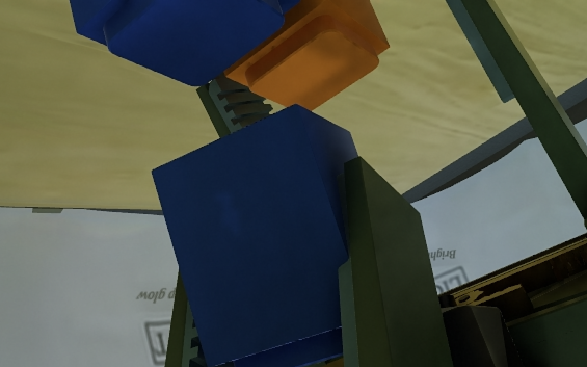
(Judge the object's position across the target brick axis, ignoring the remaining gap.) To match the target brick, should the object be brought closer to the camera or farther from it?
Closer
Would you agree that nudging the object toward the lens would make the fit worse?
No
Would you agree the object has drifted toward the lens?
No
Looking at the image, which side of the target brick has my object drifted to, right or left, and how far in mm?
Right, 4.1 mm
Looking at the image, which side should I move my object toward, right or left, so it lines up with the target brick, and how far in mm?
Left, 4.1 mm
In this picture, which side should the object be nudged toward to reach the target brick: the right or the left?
It should be nudged toward the left.
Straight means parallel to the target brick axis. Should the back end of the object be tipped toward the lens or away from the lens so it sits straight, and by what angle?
Toward the lens, 11°
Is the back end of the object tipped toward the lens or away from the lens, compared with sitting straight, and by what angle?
Away from the lens, 11°
